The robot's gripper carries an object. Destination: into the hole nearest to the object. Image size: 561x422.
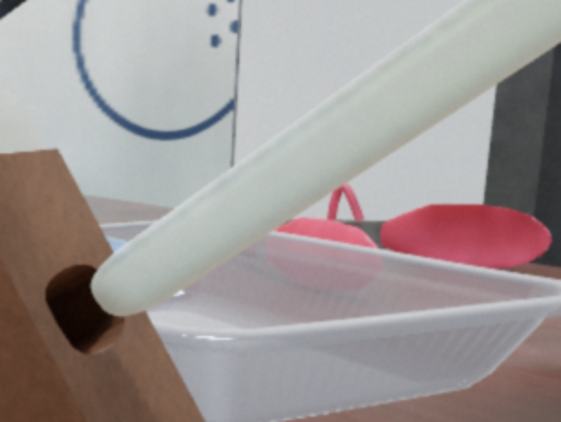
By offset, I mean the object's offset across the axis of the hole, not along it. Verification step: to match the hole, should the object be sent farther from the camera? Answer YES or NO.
YES
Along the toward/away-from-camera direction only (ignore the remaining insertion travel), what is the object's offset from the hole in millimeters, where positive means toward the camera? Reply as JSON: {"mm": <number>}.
{"mm": 2}
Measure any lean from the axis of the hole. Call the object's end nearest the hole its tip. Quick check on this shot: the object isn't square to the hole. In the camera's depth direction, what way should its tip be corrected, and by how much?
Toward the camera, 3°
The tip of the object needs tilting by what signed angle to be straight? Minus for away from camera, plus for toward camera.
+3°
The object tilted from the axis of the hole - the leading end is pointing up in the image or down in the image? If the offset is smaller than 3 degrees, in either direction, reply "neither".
Down
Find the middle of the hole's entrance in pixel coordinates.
(87, 307)
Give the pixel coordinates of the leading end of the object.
(104, 300)
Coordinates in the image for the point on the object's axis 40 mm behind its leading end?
(410, 87)
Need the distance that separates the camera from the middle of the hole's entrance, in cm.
12.4 cm
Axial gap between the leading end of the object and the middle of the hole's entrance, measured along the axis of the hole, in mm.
3 mm
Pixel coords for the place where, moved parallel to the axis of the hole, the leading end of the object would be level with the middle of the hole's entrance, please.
(83, 312)
